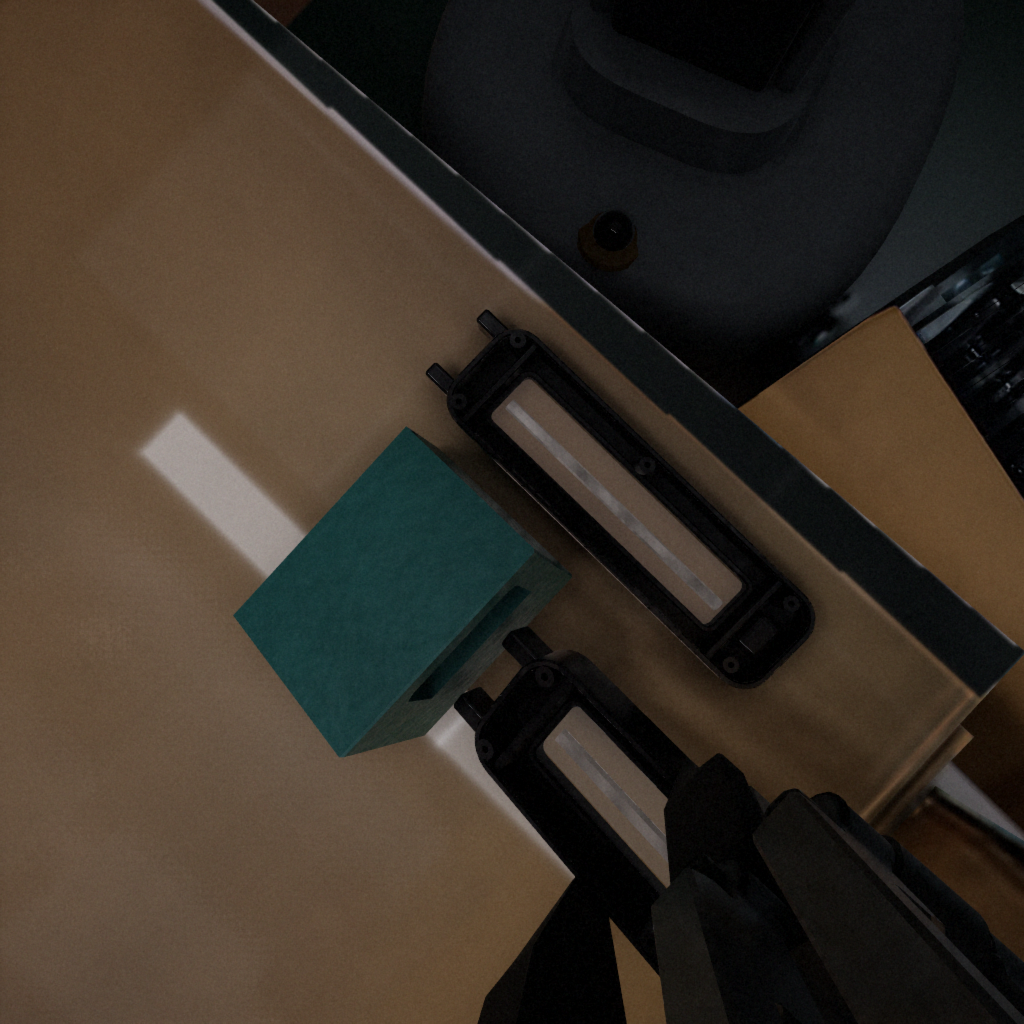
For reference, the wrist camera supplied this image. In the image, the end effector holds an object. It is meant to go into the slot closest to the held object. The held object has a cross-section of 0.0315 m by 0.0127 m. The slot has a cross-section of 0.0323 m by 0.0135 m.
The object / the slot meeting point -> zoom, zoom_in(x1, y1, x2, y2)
zoom_in(290, 420, 770, 900)
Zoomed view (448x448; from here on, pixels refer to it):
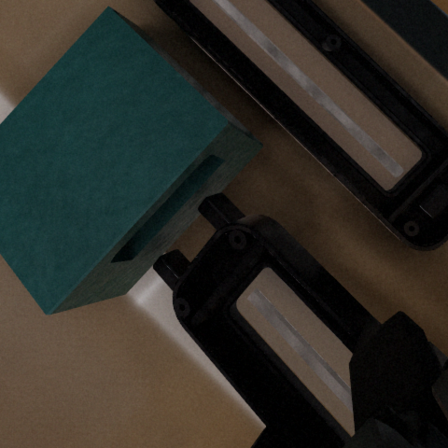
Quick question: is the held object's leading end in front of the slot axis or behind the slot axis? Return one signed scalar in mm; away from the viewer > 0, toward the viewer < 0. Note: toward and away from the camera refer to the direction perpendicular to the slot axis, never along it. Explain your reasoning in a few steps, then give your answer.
Leading end at (186, 228), slot at (169, 209)
Gap along the axis ≈ 2.6 mm
Pushed straight in, it lands at (179, 221)
Its miss has a component of 15.4 px away from the viewer
Scale that way ≈ 1.04 px/mm
Offset = 15.4 / 1.04 = 14.8 mm
So: 14.8
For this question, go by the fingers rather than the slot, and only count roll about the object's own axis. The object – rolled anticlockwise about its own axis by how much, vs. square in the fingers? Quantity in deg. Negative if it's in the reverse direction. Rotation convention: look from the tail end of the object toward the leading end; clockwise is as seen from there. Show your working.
Across its leading end, its midline runs from (159, 262) to (214, 193)
Square in the fingers, that would run from (154, 264) to (218, 192)
So it's rolled about 11° anticlockwise
So: 11
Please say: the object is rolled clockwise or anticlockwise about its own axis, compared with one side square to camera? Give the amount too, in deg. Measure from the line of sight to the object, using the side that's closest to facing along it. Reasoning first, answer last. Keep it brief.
Across its leading end, its midline runs from (159, 262) to (214, 193)
Square to the camera, that would run from (149, 264) to (221, 194)
So it's rolled about 30° anticlockwise
So: 30° anticlockwise
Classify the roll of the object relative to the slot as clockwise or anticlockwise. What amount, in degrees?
17° anticlockwise
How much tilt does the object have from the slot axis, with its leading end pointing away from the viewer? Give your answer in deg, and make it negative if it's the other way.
1
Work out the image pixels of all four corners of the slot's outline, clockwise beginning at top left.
(209, 153), (225, 159), (132, 260), (107, 263)
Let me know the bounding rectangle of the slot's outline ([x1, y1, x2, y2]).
[107, 153, 225, 263]
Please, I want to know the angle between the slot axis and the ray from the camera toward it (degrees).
75
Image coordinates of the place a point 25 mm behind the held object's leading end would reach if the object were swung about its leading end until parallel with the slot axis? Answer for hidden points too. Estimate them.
(258, 307)
